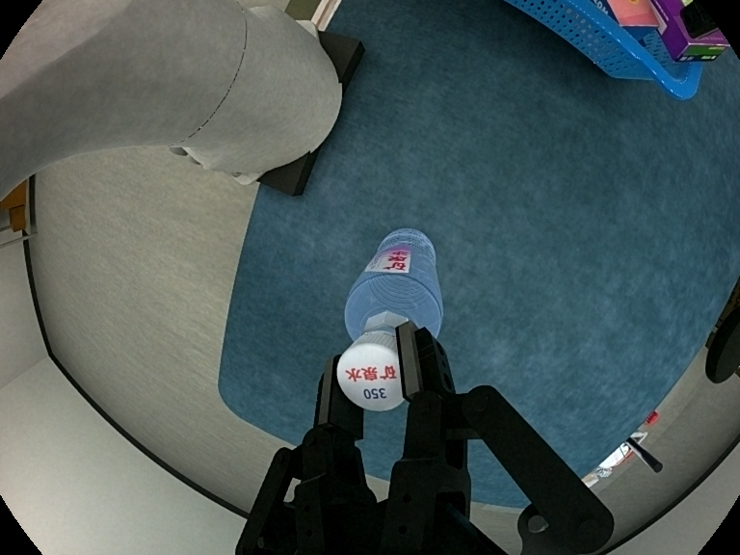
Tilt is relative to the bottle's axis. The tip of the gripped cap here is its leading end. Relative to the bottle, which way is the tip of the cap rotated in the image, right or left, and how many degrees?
Right, 10 degrees
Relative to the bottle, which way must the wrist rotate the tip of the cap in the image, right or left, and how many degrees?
Left, 10 degrees
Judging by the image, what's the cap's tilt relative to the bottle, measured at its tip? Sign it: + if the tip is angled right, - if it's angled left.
10°
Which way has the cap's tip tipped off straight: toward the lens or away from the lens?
Away from the lens, by 9°.
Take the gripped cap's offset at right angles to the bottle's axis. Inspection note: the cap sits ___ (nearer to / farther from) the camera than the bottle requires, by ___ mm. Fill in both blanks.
Farther from, 4.5 mm
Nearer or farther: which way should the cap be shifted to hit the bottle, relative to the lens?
Nearer
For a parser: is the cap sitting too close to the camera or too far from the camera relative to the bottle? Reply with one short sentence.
It is too far from the camera.
